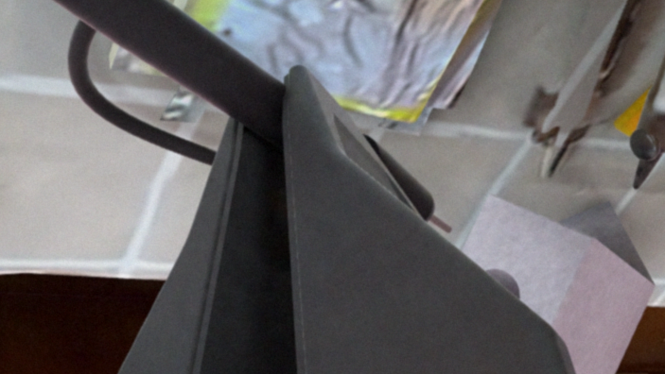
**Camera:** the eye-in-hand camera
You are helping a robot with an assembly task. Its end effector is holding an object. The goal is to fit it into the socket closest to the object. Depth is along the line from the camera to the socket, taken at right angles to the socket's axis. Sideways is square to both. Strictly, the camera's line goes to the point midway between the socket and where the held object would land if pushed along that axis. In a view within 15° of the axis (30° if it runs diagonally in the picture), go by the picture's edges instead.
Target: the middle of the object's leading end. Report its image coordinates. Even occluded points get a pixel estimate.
(452, 231)
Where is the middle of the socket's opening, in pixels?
(492, 297)
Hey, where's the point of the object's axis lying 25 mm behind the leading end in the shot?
(385, 186)
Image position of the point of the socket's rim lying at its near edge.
(516, 309)
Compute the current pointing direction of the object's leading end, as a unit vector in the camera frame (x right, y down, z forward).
[0.50, 0.37, 0.78]
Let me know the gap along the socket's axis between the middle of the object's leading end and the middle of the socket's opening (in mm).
17.9
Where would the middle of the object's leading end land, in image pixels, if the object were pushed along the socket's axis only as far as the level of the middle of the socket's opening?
(488, 252)
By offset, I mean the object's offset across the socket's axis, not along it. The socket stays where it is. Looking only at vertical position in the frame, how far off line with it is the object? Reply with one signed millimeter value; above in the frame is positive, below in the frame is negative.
+7.5 mm
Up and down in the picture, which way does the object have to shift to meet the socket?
Down
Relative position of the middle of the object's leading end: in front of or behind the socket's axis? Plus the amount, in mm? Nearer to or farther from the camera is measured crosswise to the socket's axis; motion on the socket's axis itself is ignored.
5.1 mm behind
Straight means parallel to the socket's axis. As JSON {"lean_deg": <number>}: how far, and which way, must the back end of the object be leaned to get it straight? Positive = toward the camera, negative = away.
{"lean_deg": 3}
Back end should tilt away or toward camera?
toward
